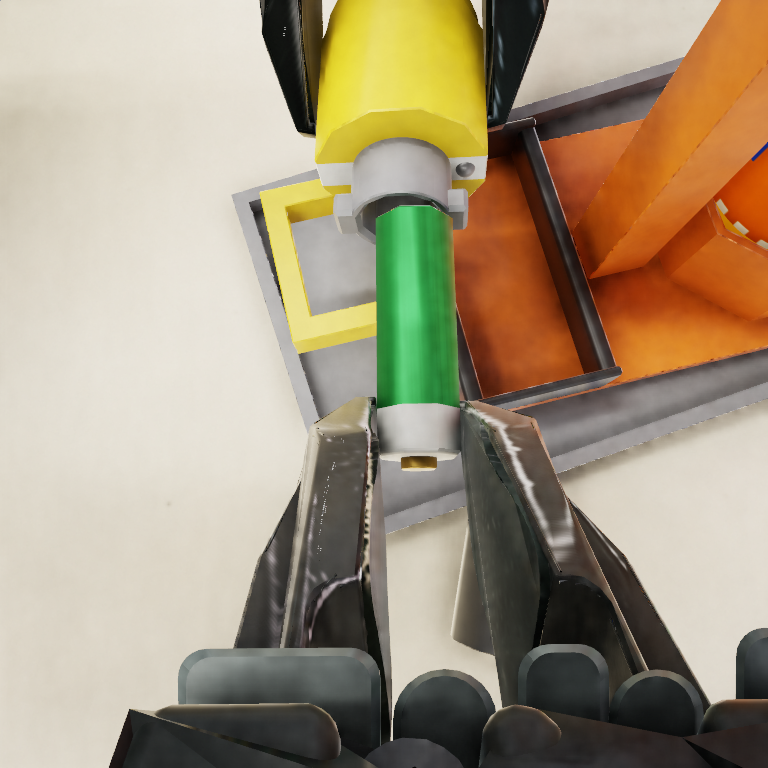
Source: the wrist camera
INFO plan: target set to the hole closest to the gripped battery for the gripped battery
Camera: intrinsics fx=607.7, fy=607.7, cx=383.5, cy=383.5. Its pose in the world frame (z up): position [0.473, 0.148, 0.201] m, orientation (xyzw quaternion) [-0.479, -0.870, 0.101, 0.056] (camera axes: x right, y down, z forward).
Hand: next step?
Swing the gripped battery's tail end 5° toward the camera, pivoting on its leading end. Move the gripped battery 2.4 mm left and 4.8 mm away from the camera. Then push it straight in.
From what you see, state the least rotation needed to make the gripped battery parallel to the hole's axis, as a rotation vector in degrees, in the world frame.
[3, -4, -2]
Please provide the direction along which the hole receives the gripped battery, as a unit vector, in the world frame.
[-0.85, -0.52, -0.09]
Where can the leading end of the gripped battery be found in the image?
(413, 222)
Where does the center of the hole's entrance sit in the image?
(400, 222)
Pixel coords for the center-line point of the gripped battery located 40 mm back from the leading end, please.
(418, 434)
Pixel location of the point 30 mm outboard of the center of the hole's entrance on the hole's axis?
(399, 366)
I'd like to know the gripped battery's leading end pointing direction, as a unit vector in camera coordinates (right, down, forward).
[-0.01, -0.97, 0.23]
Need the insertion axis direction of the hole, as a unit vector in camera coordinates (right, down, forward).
[0.02, -0.95, 0.31]
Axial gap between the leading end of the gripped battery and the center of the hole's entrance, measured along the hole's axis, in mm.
3.0 mm
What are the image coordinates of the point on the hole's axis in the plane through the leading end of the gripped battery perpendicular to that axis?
(400, 236)
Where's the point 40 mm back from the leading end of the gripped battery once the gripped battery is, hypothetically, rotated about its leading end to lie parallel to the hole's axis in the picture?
(412, 430)
